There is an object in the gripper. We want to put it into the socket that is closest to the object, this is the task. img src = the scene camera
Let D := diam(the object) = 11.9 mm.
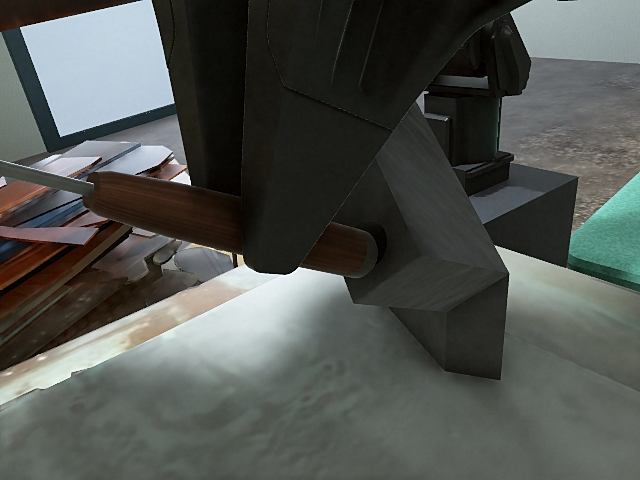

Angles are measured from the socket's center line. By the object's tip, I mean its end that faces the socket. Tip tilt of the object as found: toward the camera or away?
As found, the tip is tilted 2° away from the camera.
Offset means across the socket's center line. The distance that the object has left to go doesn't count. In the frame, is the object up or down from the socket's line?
It's down from the line in the frame.
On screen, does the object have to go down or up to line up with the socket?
Up
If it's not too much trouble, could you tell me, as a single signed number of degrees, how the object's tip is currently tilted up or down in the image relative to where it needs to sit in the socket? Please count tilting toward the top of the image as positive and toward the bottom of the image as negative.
-2°
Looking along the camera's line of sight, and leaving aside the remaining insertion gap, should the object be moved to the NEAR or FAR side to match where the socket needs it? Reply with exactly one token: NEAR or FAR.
FAR
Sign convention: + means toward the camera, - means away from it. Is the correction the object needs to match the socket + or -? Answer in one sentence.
The correction is -.
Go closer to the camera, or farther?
Farther.
